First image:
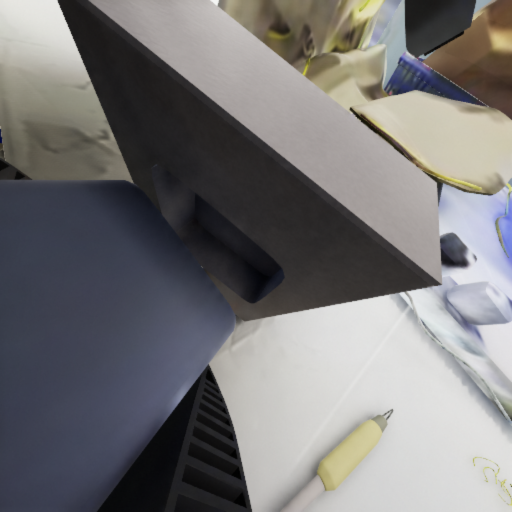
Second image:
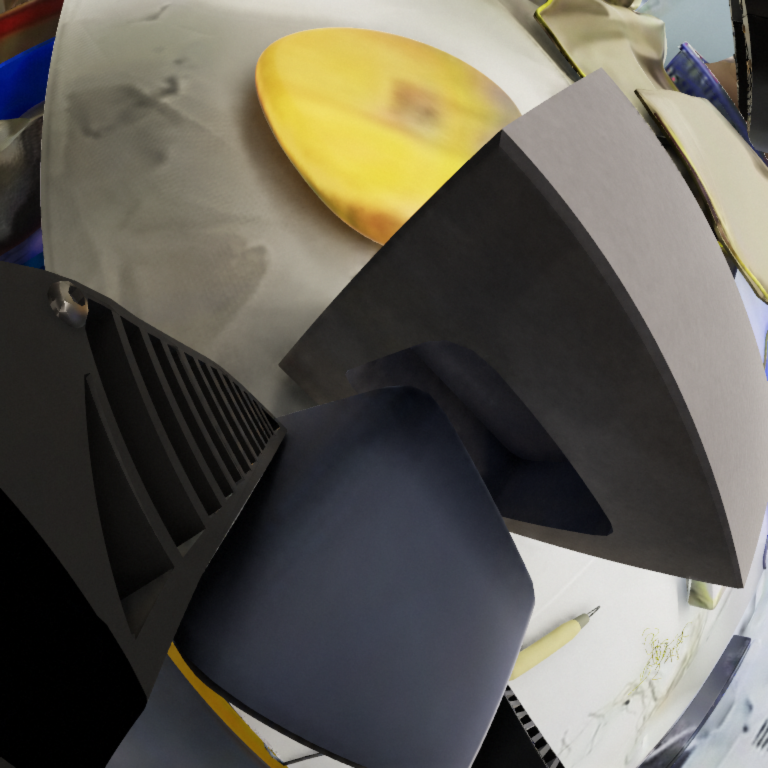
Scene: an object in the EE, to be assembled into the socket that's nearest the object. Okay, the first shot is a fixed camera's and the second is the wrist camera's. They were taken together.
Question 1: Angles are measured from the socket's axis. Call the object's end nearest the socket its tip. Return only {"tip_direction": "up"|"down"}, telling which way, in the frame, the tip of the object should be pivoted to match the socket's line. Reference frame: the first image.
{"tip_direction": "up"}

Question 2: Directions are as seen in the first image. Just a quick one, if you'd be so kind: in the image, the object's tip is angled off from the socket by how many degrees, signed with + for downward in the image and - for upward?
+13.0°

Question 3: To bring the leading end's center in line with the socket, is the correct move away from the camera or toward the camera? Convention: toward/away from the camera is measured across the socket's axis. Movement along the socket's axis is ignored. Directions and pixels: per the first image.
Toward

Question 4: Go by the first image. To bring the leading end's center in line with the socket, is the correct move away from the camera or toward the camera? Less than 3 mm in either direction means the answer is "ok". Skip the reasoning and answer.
Toward

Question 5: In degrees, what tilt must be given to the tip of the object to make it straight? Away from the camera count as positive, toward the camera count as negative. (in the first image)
-19.9°

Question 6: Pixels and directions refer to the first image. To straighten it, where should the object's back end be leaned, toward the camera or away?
It should be leaned away from the camera.

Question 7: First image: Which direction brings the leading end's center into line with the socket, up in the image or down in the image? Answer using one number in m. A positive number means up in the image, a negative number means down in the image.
-0.0044

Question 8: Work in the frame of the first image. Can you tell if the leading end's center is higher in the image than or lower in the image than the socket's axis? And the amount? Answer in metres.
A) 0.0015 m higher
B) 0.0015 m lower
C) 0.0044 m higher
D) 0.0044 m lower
C

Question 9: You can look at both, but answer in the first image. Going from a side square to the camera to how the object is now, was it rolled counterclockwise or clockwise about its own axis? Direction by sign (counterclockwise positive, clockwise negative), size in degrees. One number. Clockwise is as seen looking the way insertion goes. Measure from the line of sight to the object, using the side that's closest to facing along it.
11.5

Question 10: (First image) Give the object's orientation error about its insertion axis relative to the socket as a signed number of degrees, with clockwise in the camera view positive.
8.4°

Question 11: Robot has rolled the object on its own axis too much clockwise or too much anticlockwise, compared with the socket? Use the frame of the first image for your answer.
clockwise
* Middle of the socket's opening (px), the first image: (213, 253)
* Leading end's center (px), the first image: (168, 282)
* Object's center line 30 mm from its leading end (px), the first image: (69, 338)
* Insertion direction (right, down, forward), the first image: [0.54, -0.67, 0.51]
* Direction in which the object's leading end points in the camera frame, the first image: [0.48, -0.38, 0.79]
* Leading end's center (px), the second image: (398, 515)
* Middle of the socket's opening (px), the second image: (474, 455)
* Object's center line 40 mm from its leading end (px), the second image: (287, 666)
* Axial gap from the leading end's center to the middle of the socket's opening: 0.0216 m
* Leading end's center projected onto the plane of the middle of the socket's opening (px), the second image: (453, 440)
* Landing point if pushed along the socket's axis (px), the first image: (204, 248)
